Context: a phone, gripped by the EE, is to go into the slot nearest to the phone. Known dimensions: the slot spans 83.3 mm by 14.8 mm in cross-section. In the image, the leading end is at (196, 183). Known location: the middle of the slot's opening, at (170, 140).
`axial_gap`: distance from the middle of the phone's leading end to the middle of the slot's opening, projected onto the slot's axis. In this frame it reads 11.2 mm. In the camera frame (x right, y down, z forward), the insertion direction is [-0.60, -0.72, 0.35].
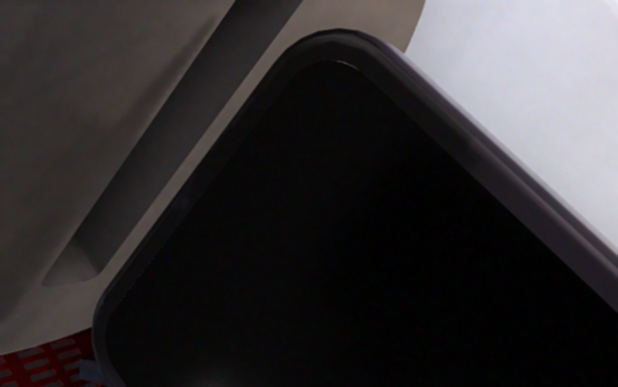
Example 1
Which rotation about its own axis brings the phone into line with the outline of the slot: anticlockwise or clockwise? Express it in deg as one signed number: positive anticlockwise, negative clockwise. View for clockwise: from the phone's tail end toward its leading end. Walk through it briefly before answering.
Across its leading end, its midline runs from (105, 303) to (309, 33)
Matched to the slot, that would run from (106, 303) to (308, 33)
So it's rolled about 1° clockwise
Answer: 1
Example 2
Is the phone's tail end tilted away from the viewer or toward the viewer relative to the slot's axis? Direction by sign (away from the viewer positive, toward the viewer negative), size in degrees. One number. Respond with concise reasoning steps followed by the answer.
Leading end at (196, 183)
30 mm back along its center line: (308, 311)
If it were straight, that would be at (297, 317)
The difference has a component of 3.5 px away from the viewer
At about 1.31 px/mm, that's 3.5 / 1.31 = 2.7 mm
Its tail end leans asin(2.7 / 30) = 5° that way, so its leading end points toward the viewer
Answer: 5
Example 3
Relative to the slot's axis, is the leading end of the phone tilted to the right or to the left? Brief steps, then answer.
Leading end at (196, 183)
30 mm back along its center line: (308, 311)
If it were straight, that would be at (297, 317)
The difference has a component of 13.2 px to the right
At about 6.24 px/mm, that's 13.2 / 6.24 = 2.1 mm
Its tail end leans asin(2.1 / 30) = 4° that way, so its leading end points to the left
Answer: left
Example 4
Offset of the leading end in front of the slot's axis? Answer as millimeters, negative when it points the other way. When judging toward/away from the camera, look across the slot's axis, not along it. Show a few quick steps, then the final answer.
Leading end at (196, 183), slot at (170, 140)
Gap along the axis ≈ 11.2 mm
Pushed straight in, it lands at (163, 140)
Its miss has a component of 4.0 px toward the viewer
Scale that way ≈ 3.0 px/mm
Offset = 4.0 / 3.0 = 1.3 mm
Answer: 1.3
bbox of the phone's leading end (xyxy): [83, 27, 324, 311]
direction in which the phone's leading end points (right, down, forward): [-0.67, -0.70, 0.26]
